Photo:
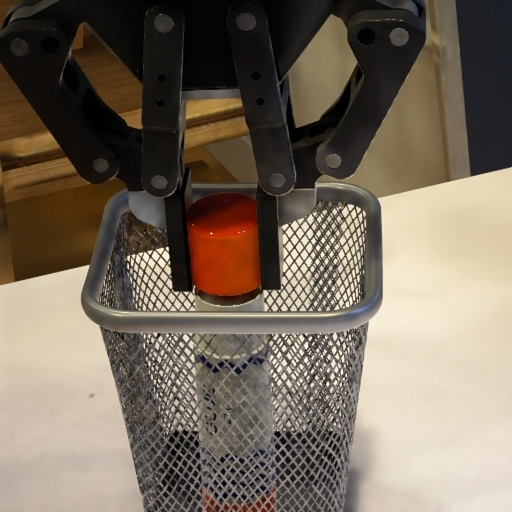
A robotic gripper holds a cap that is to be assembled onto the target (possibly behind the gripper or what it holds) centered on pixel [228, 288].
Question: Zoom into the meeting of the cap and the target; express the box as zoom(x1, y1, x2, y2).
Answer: zoom(150, 180, 320, 350)
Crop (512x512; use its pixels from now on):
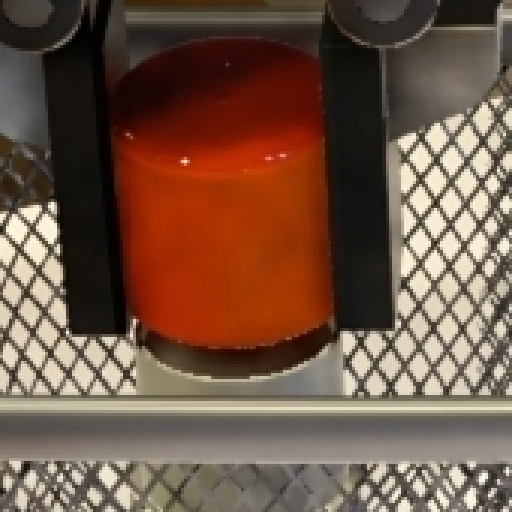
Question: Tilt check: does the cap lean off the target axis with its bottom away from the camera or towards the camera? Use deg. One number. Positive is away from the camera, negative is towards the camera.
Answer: 6
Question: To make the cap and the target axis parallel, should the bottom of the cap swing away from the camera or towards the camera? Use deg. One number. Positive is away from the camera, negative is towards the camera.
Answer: -6
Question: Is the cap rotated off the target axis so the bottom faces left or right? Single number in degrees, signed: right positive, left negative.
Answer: 1
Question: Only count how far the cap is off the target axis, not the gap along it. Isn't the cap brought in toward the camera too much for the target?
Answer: No
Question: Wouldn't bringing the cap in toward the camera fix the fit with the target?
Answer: Yes
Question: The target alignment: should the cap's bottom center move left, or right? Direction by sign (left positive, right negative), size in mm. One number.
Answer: 0.5
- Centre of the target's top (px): [237, 328]
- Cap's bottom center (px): [239, 278]
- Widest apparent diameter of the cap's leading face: 240 px
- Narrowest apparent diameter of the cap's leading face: 139 px
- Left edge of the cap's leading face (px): [119, 287]
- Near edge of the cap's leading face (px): [243, 349]
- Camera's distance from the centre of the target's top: 60.7 cm
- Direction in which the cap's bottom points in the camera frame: [0.06, 0.82, 0.58]
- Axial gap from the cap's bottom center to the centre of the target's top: 4.0 mm
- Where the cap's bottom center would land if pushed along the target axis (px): [241, 309]
